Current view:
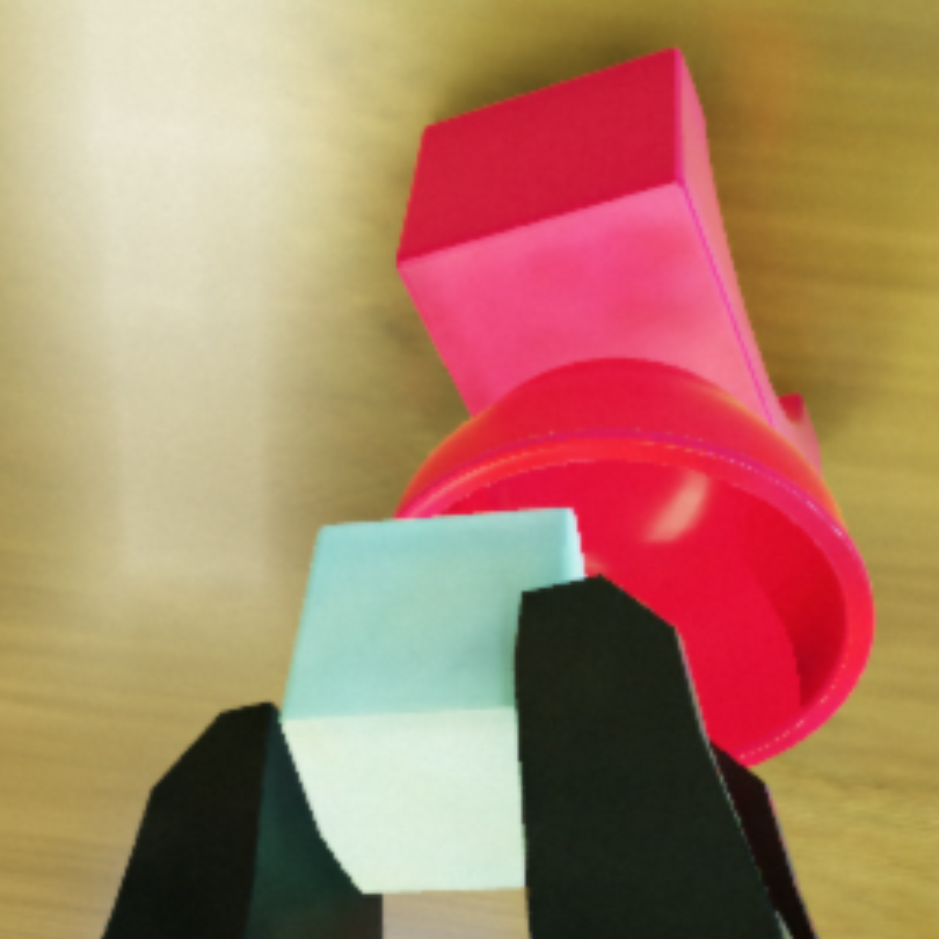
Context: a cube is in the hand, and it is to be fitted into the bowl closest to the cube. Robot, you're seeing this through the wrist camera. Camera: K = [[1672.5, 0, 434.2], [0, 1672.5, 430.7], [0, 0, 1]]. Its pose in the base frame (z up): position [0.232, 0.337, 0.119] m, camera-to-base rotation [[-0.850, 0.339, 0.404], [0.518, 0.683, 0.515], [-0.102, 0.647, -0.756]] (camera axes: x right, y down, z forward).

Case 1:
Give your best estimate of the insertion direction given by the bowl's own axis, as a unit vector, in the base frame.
[0.00, 0.00, -1.00]
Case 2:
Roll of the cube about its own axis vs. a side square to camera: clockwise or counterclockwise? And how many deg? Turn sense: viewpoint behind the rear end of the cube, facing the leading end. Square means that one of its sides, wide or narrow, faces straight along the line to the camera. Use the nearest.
counterclockwise, 14 degrees
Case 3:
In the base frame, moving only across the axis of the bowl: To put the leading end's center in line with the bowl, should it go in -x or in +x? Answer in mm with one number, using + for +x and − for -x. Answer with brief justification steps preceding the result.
Move right ≈ 13.8 mm, along [-0.85, 0.53, 0.00]
Move away from the camera ≈ 2.7 mm, along [0.53, 0.85, 0.00]
x: 13.8 × -0.85 + 2.7 × 0.53 = -10.3 mm
Answer: -10.3
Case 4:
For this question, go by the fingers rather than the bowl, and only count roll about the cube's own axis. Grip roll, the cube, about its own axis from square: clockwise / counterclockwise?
clockwise
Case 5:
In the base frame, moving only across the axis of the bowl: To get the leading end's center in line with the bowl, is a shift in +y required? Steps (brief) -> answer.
Move right ≈ 13.8 mm, along [-0.85, 0.53, 0.00]
Move away from the camera ≈ 2.7 mm, along [0.53, 0.85, 0.00]
y: 13.8 × 0.53 + 2.7 × 0.85 = 9.6 mm
Answer: yes
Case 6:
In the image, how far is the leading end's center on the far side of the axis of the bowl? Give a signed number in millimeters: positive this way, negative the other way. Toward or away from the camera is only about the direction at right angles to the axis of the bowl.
-2.7
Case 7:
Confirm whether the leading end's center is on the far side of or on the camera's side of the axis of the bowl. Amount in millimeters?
camera's side, 2.7 mm
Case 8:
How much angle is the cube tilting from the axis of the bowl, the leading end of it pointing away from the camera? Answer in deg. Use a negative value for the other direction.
1
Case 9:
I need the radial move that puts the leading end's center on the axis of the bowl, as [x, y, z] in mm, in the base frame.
[-10.3, 9.6, 0.0]
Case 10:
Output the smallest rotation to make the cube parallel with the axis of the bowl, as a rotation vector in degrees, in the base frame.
[0, 1, 0]
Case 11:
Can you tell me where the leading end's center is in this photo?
x=466, y=604
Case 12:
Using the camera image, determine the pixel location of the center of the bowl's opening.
x=614, y=632
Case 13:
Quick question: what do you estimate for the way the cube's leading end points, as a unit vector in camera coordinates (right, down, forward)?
[0.09, -0.64, 0.76]
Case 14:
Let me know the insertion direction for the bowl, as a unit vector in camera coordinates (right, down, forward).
[0.10, -0.65, 0.76]
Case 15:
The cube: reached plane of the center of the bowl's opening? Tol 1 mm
yes
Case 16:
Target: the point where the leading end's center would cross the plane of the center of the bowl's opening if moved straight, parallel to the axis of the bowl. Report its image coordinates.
x=466, y=600
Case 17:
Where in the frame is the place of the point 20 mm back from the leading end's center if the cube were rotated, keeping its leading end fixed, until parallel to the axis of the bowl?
x=445, y=779
